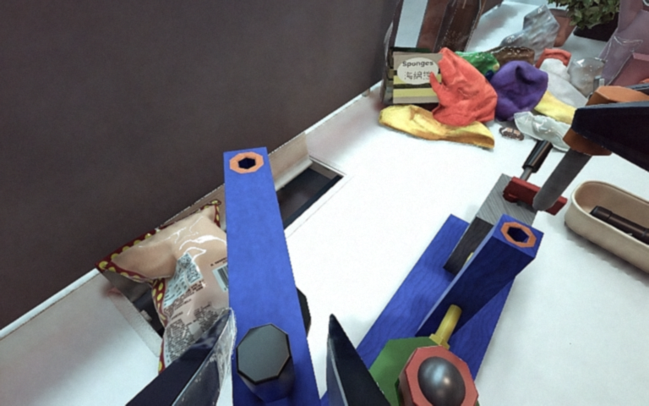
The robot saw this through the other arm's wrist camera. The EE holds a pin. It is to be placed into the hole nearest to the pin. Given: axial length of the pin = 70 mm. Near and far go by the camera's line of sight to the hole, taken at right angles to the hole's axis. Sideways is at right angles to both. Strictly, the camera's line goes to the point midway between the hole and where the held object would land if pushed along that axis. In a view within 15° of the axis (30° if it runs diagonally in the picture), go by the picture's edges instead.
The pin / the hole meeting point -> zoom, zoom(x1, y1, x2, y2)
zoom(480, 170, 590, 280)
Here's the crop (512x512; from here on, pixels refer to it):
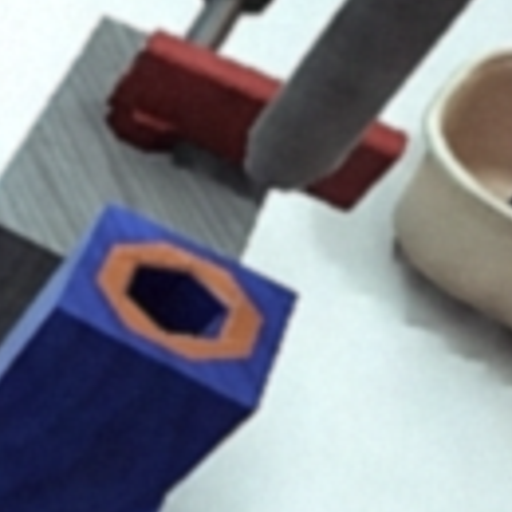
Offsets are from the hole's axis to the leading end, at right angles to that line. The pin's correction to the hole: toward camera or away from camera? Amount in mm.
Toward camera, 5.1 mm.
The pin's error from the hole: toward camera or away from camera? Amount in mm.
Away from camera, 5.1 mm.
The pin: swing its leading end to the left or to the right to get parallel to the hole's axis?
left
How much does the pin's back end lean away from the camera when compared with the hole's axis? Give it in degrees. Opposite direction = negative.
0
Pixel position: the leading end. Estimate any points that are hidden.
x=272, y=175
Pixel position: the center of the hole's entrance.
x=178, y=298
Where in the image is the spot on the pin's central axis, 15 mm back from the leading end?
x=338, y=89
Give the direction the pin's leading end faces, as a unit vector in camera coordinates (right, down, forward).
[0.00, 0.72, 0.70]
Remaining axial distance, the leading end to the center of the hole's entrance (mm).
21.1 mm
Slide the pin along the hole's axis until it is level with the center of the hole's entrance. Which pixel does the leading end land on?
x=185, y=275
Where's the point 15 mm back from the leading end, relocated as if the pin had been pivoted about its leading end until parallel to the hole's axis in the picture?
x=344, y=92
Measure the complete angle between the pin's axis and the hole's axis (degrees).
3
